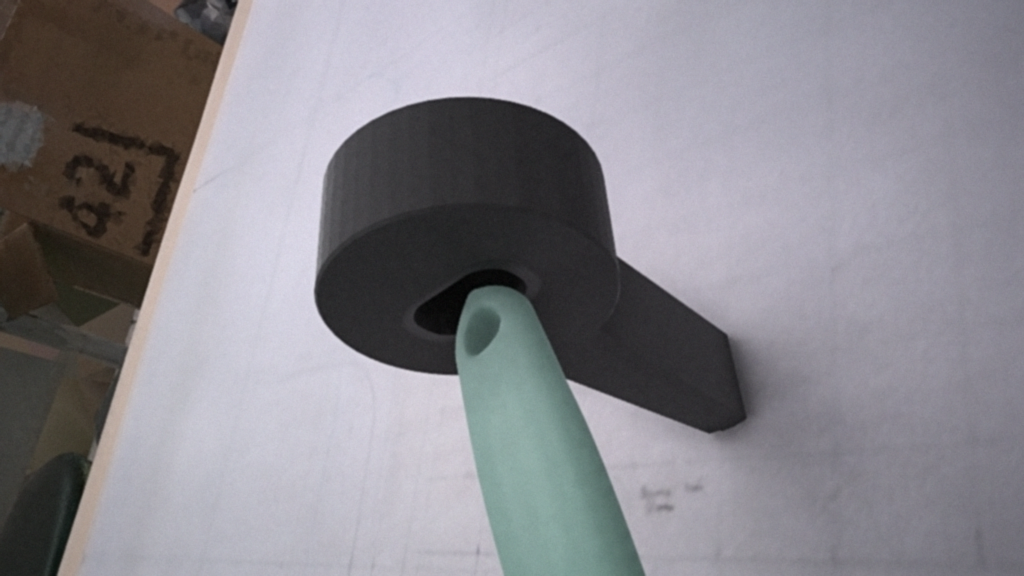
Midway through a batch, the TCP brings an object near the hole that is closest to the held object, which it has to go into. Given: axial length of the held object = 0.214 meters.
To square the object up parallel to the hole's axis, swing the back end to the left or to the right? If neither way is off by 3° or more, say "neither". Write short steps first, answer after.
Leading end at (484, 298)
30 mm back along its center line: (537, 460)
If it were straight, that would be at (494, 488)
The difference has a component of 43.5 px to the right
At about 7.73 px/mm, that's 43.5 / 7.73 = 5.6 mm
Its back end leans asin(5.6 / 30) = 11° that way, so its leading end points to the left
Answer: left

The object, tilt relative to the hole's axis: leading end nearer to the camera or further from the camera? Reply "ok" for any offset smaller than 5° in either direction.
further

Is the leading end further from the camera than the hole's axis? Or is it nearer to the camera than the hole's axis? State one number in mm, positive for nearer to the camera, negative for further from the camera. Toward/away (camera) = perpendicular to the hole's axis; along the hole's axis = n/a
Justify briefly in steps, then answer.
Leading end at (484, 298), hole at (469, 303)
Gap along the axis ≈ 1.4 mm
Pushed straight in, it lands at (483, 290)
Its miss has a component of 12.3 px nearer to the camera
Scale that way ≈ 3.61 px/mm
Offset = 12.3 / 3.61 = 3.4 mm
Answer: 3.4
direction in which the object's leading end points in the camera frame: [-0.25, -0.68, 0.69]
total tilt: 16°
